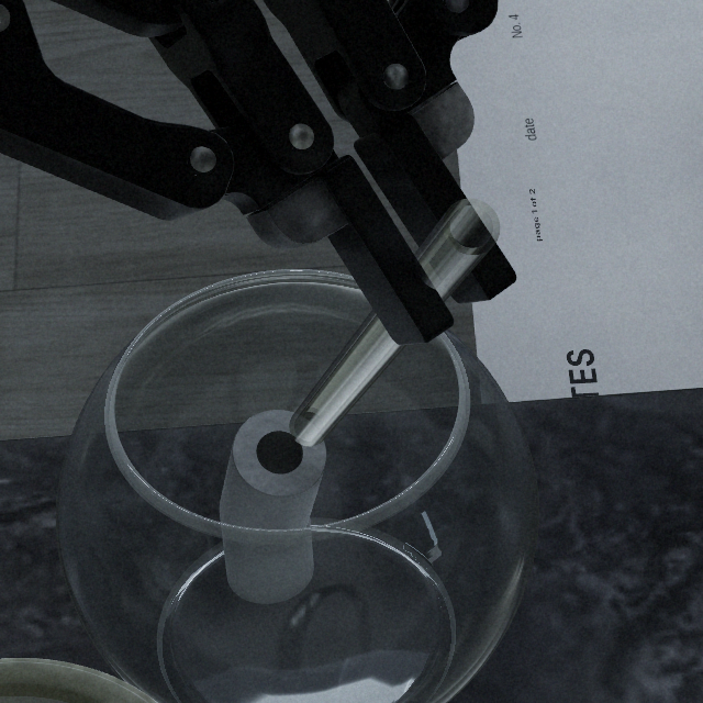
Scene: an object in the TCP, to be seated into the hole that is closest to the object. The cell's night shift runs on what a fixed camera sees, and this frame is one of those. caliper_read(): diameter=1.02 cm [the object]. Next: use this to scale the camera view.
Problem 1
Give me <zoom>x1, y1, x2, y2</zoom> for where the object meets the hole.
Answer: <zoom>240, 320, 420, 500</zoom>
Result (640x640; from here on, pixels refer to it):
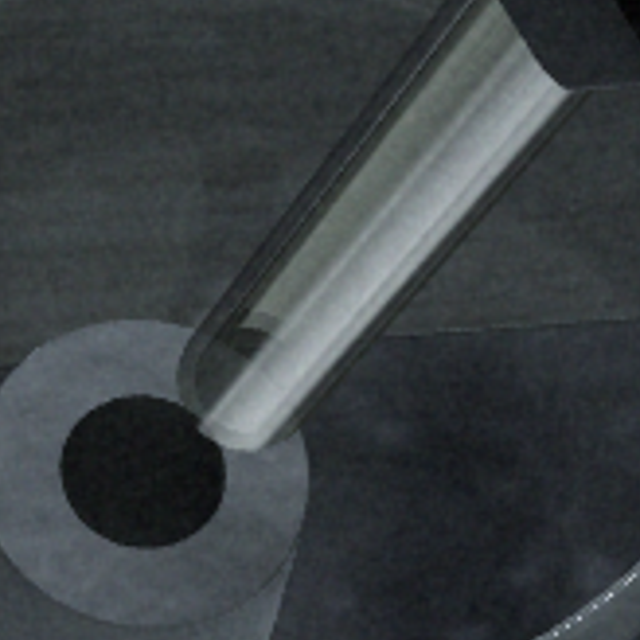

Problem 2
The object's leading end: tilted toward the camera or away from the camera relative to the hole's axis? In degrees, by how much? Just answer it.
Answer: Away, 13 deg

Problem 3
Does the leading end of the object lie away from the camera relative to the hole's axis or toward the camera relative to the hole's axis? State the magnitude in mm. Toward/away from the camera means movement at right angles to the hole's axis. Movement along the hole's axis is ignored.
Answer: Away, 5 mm

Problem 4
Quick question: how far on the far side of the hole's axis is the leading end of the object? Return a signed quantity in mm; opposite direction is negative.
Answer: 5

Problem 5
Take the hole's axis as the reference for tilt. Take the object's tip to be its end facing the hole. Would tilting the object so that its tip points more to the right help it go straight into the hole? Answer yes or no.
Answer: yes

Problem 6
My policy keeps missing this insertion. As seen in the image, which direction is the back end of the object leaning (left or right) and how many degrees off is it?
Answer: Right, 5 degrees
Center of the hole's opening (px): (143, 471)
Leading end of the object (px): (247, 380)
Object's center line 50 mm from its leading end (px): (349, 254)
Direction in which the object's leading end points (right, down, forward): [-0.15, 0.20, 0.97]
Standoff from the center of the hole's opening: 9 mm
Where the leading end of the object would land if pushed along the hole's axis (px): (233, 430)
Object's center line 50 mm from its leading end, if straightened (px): (333, 78)
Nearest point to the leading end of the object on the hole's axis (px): (156, 422)
